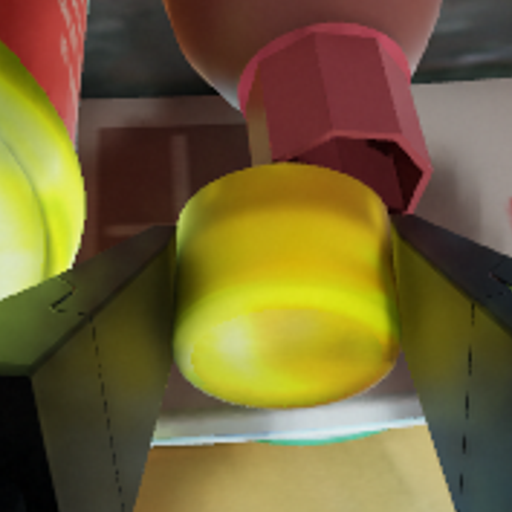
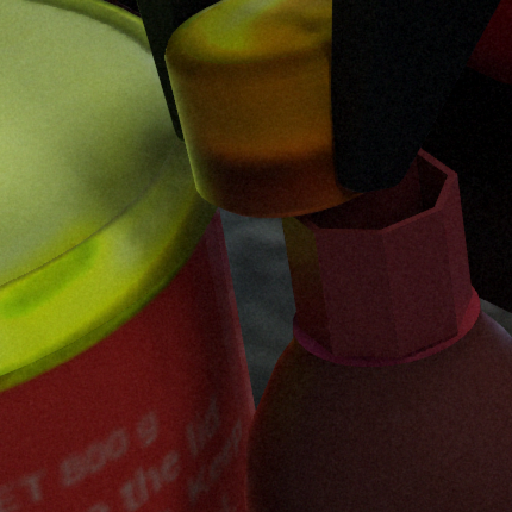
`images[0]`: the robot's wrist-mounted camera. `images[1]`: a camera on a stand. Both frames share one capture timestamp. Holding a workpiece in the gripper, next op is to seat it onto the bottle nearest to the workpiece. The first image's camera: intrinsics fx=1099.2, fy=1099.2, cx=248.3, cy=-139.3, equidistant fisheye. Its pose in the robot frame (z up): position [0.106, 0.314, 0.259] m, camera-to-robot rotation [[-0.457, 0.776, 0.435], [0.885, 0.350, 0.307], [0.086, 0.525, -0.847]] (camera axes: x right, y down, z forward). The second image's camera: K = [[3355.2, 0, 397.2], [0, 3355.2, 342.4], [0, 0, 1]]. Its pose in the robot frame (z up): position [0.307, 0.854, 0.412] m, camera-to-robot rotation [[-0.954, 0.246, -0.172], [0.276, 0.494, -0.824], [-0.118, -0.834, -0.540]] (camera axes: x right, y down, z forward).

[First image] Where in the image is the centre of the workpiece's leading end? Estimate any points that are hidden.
[283, 223]

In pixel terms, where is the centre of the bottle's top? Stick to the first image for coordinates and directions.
[345, 189]

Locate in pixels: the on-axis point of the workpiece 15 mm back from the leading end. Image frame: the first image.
[285, 298]

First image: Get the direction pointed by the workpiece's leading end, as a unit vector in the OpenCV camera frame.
[0.00, -0.54, 0.84]

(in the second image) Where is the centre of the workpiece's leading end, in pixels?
[301, 172]

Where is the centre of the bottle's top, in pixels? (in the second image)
[368, 189]

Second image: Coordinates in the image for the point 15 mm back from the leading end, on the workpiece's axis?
[282, 89]

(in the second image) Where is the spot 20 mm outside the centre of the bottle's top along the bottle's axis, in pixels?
[352, 79]

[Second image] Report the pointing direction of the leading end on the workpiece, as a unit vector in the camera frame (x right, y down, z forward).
[0.19, 0.86, 0.48]

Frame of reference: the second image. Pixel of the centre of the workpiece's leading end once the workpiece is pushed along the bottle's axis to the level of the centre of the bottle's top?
[303, 184]

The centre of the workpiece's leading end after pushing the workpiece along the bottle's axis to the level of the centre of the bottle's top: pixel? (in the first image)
[282, 213]

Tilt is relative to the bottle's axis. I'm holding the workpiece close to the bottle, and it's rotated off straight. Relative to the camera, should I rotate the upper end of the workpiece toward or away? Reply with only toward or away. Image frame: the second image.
toward

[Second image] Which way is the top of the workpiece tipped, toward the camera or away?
away

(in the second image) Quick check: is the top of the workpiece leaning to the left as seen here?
Yes.

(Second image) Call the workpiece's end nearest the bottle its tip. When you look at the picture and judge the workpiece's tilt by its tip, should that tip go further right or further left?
The tip should go further left.

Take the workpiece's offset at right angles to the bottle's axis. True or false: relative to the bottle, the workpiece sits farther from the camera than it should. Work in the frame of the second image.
True
